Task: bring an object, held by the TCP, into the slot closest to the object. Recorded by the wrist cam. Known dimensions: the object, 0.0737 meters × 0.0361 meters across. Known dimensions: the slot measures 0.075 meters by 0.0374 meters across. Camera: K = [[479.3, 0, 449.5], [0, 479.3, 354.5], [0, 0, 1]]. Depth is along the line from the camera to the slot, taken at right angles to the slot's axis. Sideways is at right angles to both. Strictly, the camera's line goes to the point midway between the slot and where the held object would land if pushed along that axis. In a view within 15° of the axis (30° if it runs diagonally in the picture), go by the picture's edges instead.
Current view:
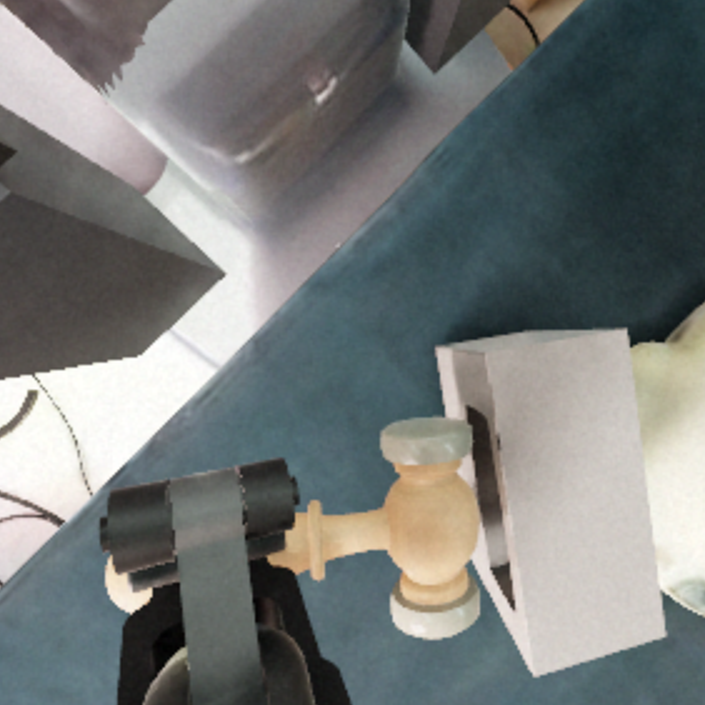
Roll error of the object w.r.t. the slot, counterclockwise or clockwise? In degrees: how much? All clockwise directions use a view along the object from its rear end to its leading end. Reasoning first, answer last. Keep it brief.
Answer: Across its leading end, its midline runs from (472, 425) to (480, 598)
Matched to the slot, that would run from (472, 424) to (481, 599)
So it's rolled about 1° clockwise
Answer: 1 degree clockwise
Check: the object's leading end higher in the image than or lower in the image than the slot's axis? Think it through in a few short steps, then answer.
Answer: Leading end at (476, 512), slot at (488, 502)
Gap along the axis ≈ 5.9 mm
Pushed straight in, it lands at (491, 509)
Its miss has a component of 7.4 px toward the bottom of the picture
Scale that way ≈ 2.7 px/mm
Offset = 7.4 / 2.7 = 2.7 mm
Answer: Lower
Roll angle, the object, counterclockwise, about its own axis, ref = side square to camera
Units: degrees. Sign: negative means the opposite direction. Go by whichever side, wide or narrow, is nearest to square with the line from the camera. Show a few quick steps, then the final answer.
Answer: Across its leading end, its midline runs from (472, 425) to (480, 598)
Square to the camera, that would run from (462, 425) to (493, 611)
So it's rolled about 23° clockwise
Answer: -23
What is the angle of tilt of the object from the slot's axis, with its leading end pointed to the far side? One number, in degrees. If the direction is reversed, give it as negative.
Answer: 6
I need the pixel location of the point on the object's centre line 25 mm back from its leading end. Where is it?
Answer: (413, 523)
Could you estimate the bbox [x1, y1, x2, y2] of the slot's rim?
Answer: [463, 402, 518, 620]
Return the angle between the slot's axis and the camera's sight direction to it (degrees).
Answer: 78
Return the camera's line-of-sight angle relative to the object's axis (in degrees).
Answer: 73
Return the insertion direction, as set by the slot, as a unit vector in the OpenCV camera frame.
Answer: [0.97, -0.16, 0.19]
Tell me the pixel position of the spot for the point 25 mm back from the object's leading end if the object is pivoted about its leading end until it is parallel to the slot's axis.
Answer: (413, 527)
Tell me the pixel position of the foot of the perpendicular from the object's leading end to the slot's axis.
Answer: (474, 505)
